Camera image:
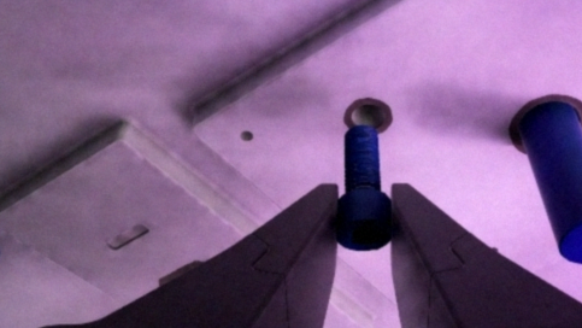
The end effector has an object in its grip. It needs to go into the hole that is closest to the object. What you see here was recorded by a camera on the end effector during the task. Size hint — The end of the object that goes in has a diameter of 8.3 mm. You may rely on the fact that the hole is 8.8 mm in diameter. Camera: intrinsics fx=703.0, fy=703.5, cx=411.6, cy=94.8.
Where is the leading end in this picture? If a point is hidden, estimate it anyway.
(361,135)

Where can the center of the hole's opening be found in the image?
(368,117)

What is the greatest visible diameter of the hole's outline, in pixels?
34 px

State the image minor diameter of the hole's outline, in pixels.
26 px

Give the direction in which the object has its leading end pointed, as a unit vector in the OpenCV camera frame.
[-0.08, -0.72, 0.69]

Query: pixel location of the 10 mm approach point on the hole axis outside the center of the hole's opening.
(370,143)

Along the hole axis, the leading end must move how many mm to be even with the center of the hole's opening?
12.7 mm

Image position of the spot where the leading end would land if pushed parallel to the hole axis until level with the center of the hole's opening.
(359,102)

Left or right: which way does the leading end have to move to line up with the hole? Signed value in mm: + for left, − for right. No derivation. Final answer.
-2.1

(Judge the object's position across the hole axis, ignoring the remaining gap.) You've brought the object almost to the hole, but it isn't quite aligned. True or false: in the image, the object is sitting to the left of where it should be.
True

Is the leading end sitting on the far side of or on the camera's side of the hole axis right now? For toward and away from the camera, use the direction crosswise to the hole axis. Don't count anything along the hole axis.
Camera's side

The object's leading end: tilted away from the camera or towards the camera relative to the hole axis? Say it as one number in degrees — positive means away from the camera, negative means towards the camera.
-8

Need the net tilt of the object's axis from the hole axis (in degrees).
8°
